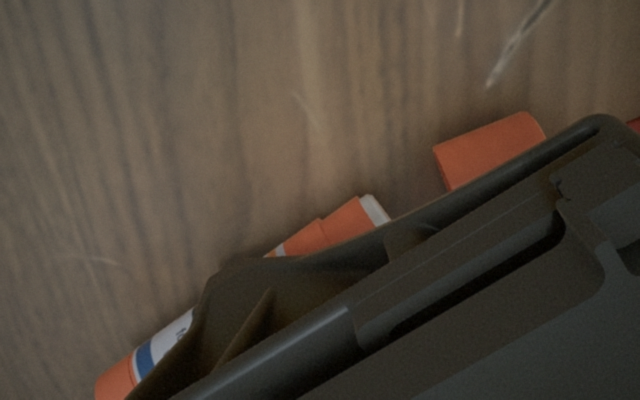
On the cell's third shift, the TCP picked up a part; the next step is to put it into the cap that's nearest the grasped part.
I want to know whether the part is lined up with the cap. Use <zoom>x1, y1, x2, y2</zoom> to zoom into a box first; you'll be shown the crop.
<zoom>310, 80, 500, 270</zoom>
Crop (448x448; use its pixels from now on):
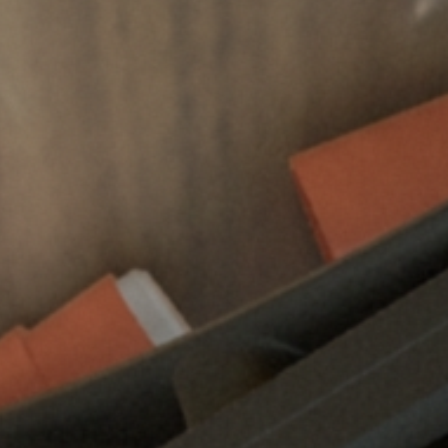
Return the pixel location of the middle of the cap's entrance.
[330, 263]
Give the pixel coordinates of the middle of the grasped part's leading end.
[192, 336]
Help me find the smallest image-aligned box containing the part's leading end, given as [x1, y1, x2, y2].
[140, 264, 245, 410]
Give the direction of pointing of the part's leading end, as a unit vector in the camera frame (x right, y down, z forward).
[0.81, -0.58, -0.11]
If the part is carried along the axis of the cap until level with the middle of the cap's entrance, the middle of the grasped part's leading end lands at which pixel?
[336, 280]
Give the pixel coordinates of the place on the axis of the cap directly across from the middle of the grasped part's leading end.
[185, 320]
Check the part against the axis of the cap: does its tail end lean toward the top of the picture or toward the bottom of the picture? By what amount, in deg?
14 degrees down
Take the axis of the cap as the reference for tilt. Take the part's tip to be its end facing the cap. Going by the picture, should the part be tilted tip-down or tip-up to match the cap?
tip-down
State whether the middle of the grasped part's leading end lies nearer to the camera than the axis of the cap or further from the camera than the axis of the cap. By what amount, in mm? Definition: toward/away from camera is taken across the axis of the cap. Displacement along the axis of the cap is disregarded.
Can't tell exactly from this view: somewhere between 16.0 mm nearer and 10.0 mm further. I'd look again from closer, or from another side.
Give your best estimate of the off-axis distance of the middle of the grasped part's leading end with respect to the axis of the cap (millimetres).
2.6
